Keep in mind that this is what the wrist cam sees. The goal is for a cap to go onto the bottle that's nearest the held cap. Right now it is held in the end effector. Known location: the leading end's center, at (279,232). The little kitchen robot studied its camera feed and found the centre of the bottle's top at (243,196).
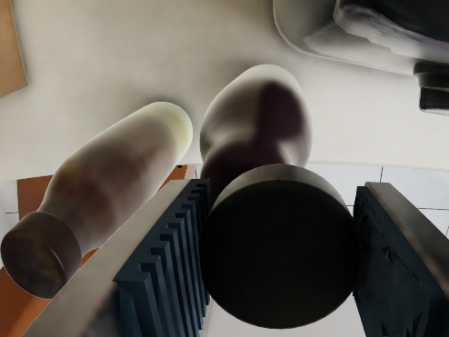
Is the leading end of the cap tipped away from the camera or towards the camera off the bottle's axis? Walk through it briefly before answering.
Leading end at (279,232)
10 mm back along its center line: (279,253)
If it were straight, that would be at (279,259)
The difference has a component of 5.8 px towards the camera
At about 4.15 px/mm, that's 5.8 / 4.15 = 1.4 mm
Its tail end leans asin(1.4 / 10) = 8° that way, so its leading end points away from the camera
=> away
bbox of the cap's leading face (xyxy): [209, 163, 349, 291]
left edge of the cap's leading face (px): (209,225)
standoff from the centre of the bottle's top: 17.9 mm
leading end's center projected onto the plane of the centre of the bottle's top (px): (279,197)
